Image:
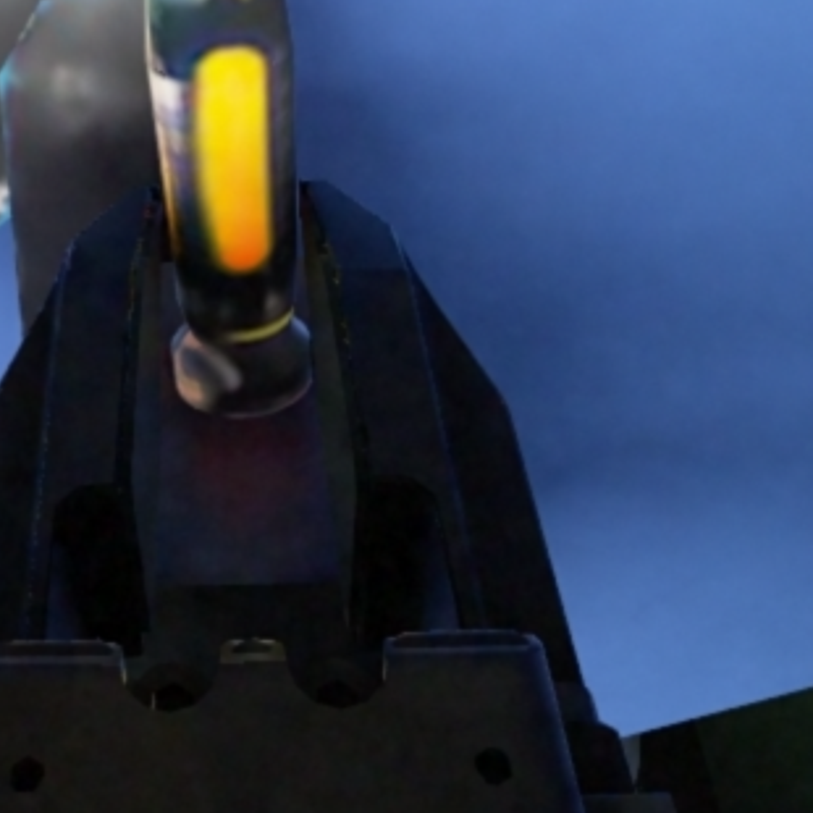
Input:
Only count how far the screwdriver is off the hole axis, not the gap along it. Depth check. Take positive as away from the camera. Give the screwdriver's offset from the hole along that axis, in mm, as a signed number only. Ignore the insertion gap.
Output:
-10.8
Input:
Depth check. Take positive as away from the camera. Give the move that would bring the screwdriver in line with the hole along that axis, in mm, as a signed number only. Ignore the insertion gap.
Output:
+10.8
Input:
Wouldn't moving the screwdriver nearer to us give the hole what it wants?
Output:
No
